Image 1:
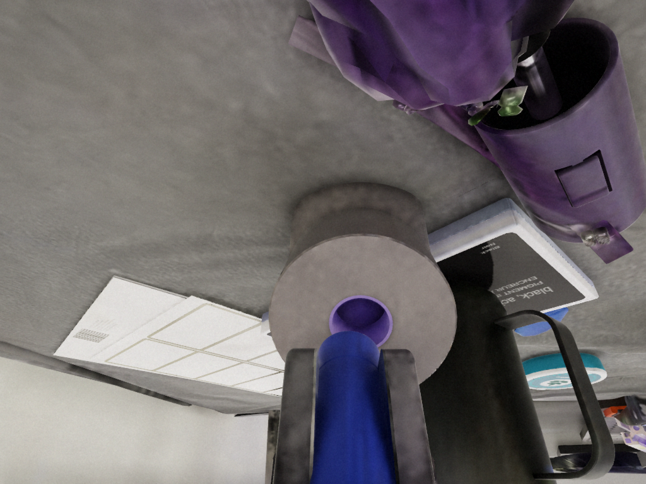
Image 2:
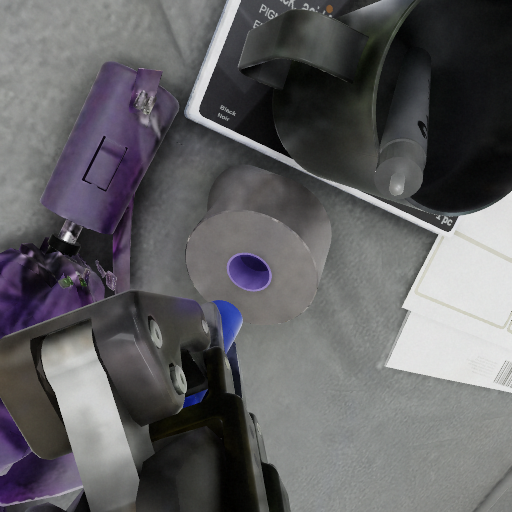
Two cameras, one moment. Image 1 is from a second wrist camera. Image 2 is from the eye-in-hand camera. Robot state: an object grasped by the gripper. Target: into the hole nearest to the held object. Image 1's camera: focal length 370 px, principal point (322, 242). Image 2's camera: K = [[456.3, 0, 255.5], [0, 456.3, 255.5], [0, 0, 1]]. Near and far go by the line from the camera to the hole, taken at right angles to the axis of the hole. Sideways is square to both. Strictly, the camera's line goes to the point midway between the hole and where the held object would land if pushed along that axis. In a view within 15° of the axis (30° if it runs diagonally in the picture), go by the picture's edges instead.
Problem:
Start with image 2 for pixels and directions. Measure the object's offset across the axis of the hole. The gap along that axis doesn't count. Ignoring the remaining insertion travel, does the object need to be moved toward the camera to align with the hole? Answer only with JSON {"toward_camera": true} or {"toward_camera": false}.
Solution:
{"toward_camera": true}
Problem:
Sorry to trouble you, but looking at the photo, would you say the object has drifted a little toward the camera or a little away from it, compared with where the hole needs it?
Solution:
away
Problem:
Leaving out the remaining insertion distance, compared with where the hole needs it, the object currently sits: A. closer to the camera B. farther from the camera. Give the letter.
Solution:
B
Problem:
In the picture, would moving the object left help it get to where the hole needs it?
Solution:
No
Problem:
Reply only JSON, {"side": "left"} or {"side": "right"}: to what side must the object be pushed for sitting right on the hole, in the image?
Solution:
{"side": "right"}
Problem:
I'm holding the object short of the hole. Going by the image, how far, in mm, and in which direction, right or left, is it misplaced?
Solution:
1 mm, left
